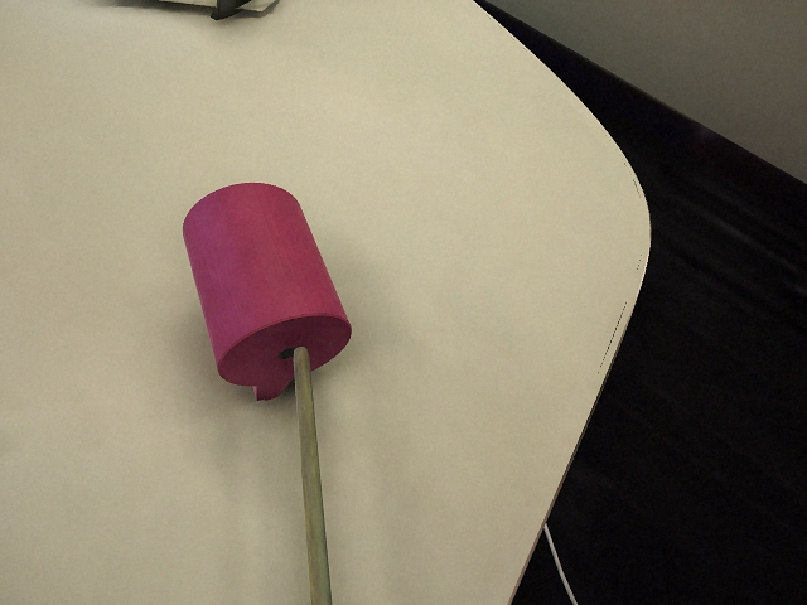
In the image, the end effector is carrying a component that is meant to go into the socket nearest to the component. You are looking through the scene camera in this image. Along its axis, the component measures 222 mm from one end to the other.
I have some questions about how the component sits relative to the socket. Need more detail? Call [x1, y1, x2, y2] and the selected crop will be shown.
[220, 280, 370, 430]
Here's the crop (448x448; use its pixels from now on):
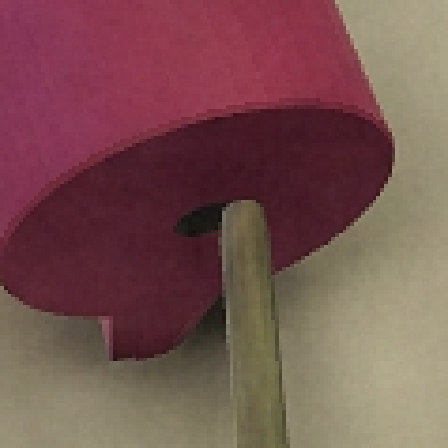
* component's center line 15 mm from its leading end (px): (254, 352)

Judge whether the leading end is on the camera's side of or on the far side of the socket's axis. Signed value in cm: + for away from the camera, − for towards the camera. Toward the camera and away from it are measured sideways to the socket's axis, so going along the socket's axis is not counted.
-0.6

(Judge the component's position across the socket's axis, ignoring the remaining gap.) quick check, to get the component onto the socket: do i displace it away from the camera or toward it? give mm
away from the camera, 6 mm
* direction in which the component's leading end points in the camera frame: [-0.18, -0.87, 0.46]
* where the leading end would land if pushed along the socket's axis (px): (235, 184)
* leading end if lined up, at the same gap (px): (214, 240)

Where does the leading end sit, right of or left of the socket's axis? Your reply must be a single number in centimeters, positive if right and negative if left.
0.4

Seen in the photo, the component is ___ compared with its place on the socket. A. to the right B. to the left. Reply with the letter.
A

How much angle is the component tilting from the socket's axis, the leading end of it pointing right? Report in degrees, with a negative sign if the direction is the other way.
13
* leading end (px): (242, 205)
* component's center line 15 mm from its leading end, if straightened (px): (290, 341)
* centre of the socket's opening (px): (207, 219)
